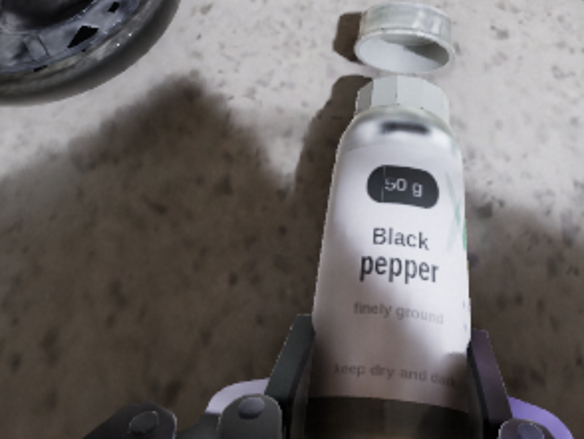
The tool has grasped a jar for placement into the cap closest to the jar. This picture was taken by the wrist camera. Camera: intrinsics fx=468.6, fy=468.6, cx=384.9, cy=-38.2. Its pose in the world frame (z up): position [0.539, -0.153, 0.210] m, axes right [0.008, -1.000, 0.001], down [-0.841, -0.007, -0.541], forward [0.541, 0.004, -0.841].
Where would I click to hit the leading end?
(402, 103)
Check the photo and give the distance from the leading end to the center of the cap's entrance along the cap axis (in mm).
21
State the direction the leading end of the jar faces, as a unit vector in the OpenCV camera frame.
[0.07, -0.65, 0.76]
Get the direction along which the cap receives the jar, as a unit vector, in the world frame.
[1.00, -0.07, -0.05]
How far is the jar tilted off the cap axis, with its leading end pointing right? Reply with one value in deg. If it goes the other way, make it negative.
-0.6
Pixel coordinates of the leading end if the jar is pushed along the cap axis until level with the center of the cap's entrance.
(404, 54)
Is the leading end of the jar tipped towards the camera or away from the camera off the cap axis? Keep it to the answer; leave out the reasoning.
away
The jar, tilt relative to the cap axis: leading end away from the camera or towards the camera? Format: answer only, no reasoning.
away
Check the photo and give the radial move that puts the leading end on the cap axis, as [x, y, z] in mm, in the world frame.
[0.0, 0.4, 0.2]
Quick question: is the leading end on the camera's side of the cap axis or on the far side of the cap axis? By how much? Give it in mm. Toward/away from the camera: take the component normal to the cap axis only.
0 mm
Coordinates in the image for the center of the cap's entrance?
(404, 54)
